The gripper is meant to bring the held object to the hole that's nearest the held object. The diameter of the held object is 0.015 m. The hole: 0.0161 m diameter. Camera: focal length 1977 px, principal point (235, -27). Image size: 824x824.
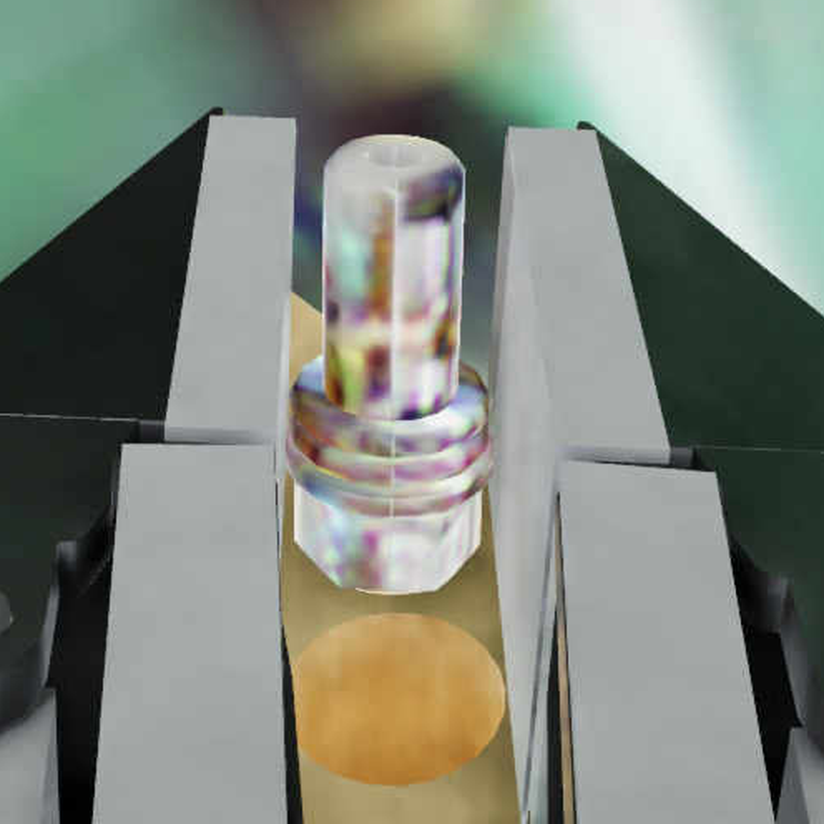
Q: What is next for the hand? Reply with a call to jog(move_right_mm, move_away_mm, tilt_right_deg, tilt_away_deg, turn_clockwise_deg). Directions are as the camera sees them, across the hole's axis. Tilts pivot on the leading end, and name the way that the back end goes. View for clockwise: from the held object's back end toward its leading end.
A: jog(-0.4, -4.6, -5, -10, 0)
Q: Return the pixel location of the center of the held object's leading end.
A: (386, 551)
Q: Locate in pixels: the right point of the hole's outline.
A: (505, 687)
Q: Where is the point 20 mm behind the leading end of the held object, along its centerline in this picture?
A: (391, 302)
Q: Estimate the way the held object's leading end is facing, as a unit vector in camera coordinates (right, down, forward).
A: [0.00, 0.96, 0.29]
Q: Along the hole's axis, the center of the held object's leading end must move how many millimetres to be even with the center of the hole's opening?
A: 9 mm
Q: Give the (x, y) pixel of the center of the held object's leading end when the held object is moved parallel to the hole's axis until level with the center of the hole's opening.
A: (394, 646)
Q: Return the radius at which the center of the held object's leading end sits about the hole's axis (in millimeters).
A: 5
